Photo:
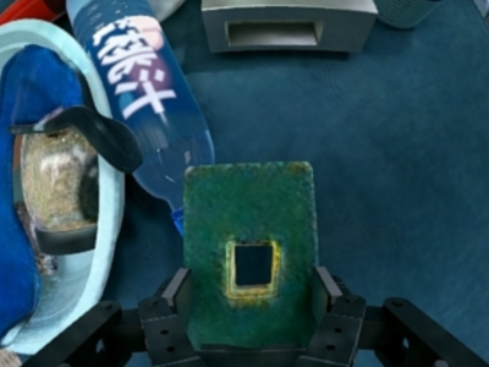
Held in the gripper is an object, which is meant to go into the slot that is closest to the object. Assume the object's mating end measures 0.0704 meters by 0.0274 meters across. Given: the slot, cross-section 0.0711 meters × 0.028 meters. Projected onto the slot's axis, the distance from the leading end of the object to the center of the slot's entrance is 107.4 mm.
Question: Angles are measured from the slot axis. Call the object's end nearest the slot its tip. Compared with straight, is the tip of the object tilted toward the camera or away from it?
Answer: The tip is tilted 5° toward the camera.
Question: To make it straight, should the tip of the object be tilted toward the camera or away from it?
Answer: The tip should be tilted 5° away from the camera.
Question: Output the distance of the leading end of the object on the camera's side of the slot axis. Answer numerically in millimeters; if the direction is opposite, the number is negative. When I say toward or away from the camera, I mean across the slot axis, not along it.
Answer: 1.6
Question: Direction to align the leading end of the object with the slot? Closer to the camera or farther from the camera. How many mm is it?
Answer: Farther, 1.6 mm
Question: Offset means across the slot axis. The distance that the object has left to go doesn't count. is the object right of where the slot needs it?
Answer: no
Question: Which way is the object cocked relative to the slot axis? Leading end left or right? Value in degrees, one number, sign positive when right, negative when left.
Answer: 1
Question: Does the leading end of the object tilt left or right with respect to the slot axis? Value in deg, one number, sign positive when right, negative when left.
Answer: 1
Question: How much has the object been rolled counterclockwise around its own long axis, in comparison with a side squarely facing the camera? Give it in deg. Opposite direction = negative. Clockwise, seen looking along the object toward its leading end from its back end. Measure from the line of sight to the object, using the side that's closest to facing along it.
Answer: 1
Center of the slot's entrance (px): (274, 32)
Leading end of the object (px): (248, 167)
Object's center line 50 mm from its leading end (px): (251, 255)
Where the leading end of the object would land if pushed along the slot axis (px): (243, 33)
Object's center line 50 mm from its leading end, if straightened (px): (252, 255)
